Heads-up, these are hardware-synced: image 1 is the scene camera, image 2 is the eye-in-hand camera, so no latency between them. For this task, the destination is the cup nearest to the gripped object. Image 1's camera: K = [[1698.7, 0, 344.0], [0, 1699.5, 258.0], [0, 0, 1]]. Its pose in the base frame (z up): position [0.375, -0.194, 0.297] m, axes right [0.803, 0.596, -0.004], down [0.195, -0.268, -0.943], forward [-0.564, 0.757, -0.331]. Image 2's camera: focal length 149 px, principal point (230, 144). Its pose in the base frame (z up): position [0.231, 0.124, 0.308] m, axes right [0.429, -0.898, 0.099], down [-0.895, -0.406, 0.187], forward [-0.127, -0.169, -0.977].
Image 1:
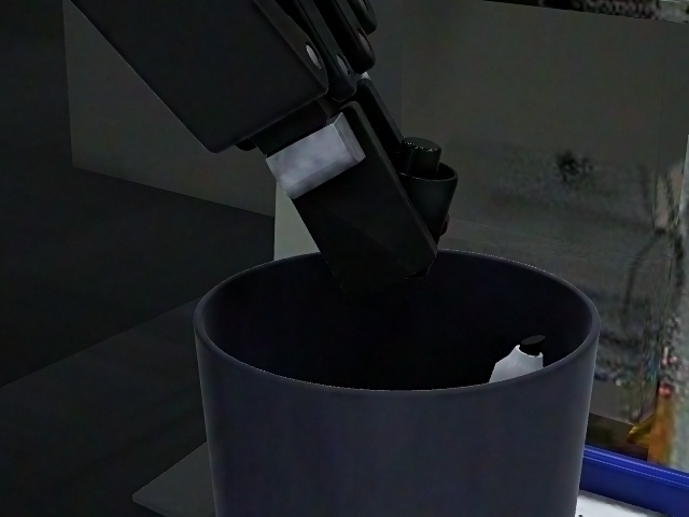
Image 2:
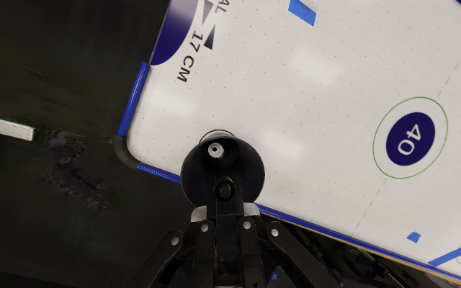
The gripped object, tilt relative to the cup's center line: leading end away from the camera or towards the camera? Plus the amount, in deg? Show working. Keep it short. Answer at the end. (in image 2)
Leading end at (224, 183)
20 mm back along its center line: (224, 189)
If it were straight, that would be at (225, 194)
The difference has a component of 4.8 px towards the camera
At about 1.1 px/mm, that's 4.8 / 1.1 = 4.4 mm
Its rear end leans asin(4.4 / 20) = 13° that way, so its leading end points away from the camera
=> Away, 13°
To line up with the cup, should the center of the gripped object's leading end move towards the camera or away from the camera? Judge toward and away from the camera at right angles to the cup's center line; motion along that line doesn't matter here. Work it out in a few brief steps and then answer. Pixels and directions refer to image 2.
Image 2: leading end at (224, 183), cup at (223, 178)
Image 1: leading end at (392, 264), cup at (396, 311)
Let g be the gap along the axis, d the offset away from image 2's camera, and s the offset to the right in image 2
s ≈ -0.2 mm
In image 2 it looks 5.1 mm out along the axis: 0.41 g + 0.91 d = 5.1
In image 1 it looks 10.0 mm out along the axis: 0.93 g + 0.02 d - 0.36 s = 10.0
Solving: g = 10.7 mm, d = 0.8 mm
=> Towards
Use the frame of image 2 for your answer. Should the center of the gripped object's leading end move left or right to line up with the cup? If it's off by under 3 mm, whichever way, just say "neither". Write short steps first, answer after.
Leading end at (224, 183), cup at (223, 178)
Gap along the axis ≈ 10.7 mm
Pushed straight in, it lands at (223, 179)
Its miss has a component of 0.2 px left
Scale that way ≈ 0.96 px/mm
Offset = 0.2 / 0.96 = 0.2 mm
=> neither
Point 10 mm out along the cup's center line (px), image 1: (396, 268)
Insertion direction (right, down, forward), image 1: [0.00, 0.94, 0.33]
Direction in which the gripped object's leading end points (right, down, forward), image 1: [-0.21, 0.92, 0.33]
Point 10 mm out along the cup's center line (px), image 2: (224, 182)
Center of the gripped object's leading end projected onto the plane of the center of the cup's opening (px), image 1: (392, 310)
